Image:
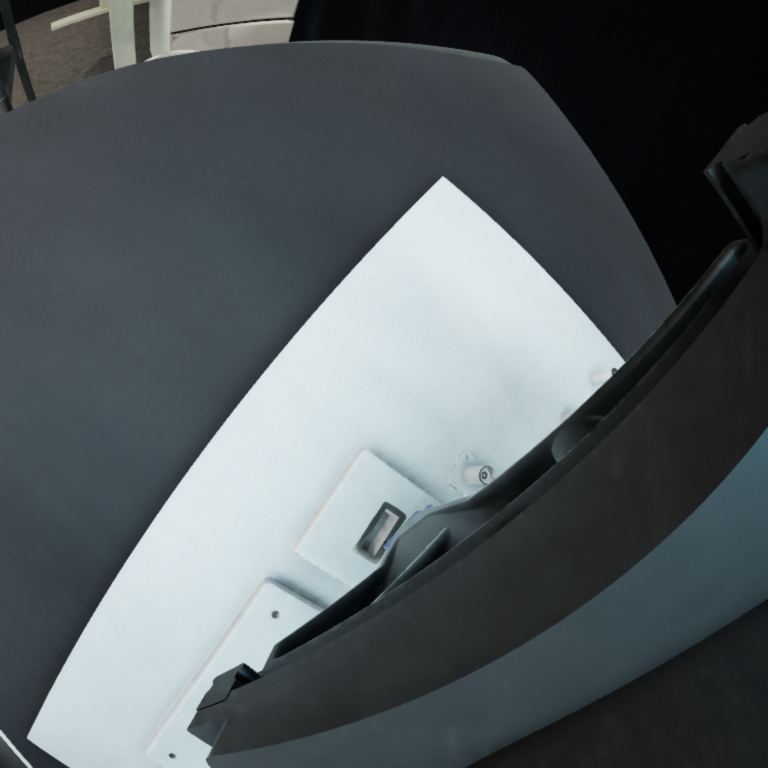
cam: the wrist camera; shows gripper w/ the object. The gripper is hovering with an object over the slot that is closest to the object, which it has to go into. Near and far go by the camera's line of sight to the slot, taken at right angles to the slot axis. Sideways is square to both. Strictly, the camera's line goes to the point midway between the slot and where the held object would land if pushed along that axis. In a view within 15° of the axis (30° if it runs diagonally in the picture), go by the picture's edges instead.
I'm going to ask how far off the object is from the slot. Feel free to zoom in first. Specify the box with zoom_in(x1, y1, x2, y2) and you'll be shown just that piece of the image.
zoom_in(340, 460, 460, 580)
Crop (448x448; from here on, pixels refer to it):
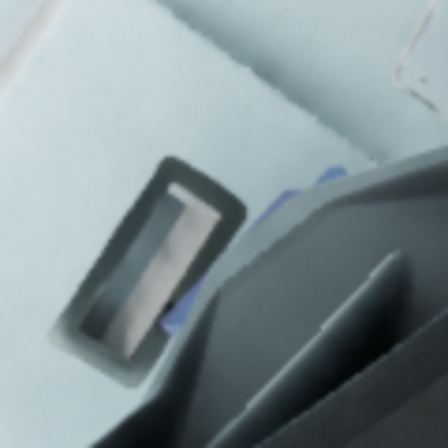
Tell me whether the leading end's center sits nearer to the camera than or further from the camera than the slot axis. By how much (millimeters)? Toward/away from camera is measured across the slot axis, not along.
2.1 mm further
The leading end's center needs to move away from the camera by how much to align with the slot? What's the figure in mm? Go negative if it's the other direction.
-2.1
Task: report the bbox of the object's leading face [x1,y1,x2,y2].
[158, 189, 326, 368]
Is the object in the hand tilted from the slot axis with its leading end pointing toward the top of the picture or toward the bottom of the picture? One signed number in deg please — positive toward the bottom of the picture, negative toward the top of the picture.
6
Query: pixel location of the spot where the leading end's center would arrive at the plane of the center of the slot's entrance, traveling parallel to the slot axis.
x=179, y=253
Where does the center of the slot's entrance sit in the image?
x=151, y=272
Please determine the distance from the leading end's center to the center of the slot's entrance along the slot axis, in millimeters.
17.2
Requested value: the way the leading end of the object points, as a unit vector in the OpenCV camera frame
[-0.36, 0.30, 0.88]
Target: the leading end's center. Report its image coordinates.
x=244, y=278
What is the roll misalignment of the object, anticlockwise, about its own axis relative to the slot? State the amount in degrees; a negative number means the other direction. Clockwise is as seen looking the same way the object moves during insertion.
-14
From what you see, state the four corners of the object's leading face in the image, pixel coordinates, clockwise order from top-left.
x=284, y=189, x=326, y=235, x=203, y=368, x=158, y=322
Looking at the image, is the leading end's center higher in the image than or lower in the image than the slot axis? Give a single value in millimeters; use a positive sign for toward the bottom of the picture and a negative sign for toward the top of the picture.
-3.0
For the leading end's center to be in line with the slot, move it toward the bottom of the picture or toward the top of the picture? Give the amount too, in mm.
3.0 mm down
